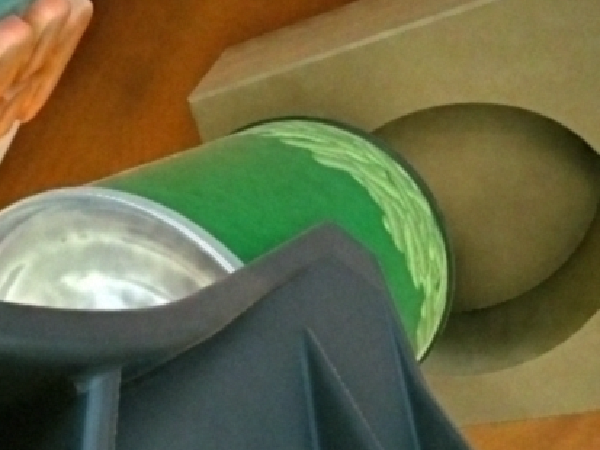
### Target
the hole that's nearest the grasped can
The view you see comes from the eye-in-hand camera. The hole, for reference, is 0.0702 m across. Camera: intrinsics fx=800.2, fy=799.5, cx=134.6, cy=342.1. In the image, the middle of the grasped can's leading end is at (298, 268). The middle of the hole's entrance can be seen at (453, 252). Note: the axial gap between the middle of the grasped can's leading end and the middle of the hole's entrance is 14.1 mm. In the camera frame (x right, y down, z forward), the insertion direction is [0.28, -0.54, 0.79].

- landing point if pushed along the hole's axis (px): (305, 241)
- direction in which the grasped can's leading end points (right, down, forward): [0.54, -0.35, 0.77]
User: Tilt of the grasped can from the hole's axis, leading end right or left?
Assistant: right
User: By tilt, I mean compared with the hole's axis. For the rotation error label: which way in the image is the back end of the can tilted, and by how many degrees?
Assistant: Left, 15°
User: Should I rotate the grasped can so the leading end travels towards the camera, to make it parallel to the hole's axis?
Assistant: yes
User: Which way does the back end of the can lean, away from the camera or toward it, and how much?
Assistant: Toward the camera, 10 degrees.
